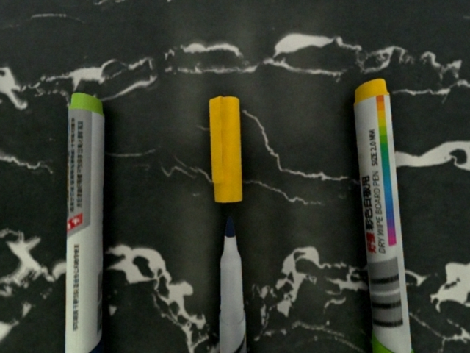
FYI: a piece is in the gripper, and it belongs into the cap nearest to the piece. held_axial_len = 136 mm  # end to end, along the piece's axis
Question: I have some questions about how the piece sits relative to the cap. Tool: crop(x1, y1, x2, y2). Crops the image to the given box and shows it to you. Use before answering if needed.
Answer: crop(160, 190, 290, 320)
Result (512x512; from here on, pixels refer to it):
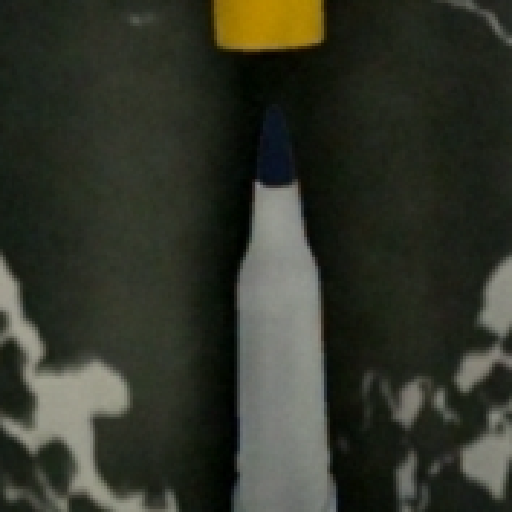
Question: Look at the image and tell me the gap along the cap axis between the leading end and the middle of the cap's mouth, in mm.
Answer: 6.4 mm
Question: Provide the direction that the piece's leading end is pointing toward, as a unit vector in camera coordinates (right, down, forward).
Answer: [-0.03, -1.00, 0.05]
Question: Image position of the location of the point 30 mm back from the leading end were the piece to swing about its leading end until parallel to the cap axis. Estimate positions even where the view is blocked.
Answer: [286, 412]
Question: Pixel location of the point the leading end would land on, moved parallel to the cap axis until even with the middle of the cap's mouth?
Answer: [271, 42]
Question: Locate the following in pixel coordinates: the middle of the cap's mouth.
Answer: [270, 42]
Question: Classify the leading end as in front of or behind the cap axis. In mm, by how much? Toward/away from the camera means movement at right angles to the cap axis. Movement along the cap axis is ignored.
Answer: Unclear from this view: probably between 2.0 mm in front and 8.0 mm behind. A closer look or another angle would help.
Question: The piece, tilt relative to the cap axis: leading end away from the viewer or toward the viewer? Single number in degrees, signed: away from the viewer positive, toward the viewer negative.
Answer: 1
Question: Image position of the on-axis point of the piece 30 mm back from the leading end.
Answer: [282, 415]
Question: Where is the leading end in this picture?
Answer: [274, 106]
